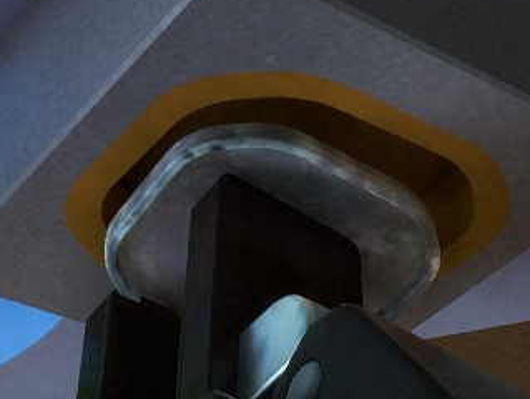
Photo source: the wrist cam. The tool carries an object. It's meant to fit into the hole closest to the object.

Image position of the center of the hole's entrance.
(291, 214)
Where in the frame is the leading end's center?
(273, 243)
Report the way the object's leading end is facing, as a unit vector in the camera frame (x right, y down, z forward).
[-0.08, -0.68, 0.73]
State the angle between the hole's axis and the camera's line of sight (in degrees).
54
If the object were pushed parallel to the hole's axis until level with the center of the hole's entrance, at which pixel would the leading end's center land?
(271, 215)
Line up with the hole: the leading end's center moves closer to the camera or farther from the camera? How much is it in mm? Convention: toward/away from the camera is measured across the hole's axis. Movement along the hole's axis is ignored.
0.1 mm farther
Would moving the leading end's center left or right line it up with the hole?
right
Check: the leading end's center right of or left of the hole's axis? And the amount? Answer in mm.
2.5 mm left
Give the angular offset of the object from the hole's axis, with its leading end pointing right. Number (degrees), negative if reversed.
-1
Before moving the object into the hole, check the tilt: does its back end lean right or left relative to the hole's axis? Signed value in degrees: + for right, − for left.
+1
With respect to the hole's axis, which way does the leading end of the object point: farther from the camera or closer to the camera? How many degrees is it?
12° farther
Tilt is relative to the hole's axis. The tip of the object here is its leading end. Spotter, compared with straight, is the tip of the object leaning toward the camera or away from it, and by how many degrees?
Away from the camera, 12°
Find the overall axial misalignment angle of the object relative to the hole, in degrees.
12
